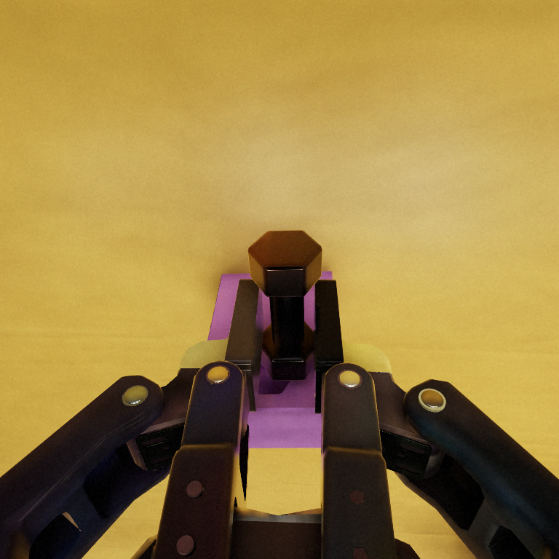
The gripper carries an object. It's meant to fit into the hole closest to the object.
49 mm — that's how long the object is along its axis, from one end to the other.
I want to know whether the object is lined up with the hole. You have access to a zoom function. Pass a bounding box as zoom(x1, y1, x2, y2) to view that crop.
zoom(180, 210, 450, 480)
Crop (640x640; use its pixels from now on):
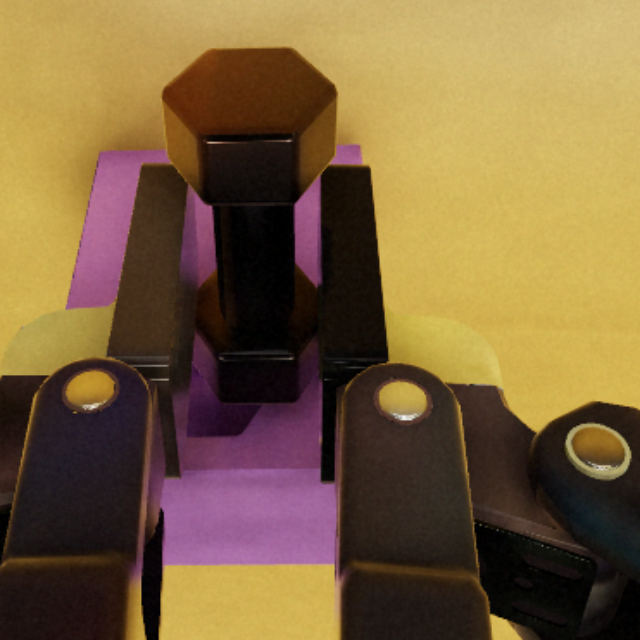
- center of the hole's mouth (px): [196, 368]
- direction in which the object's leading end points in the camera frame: [0.04, 0.78, 0.62]
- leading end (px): [259, 358]
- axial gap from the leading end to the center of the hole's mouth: 1.5 mm
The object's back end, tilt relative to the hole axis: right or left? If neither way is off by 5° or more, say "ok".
ok
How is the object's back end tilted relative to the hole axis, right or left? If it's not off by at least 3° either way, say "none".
none
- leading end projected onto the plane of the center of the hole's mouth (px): [259, 365]
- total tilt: 1°
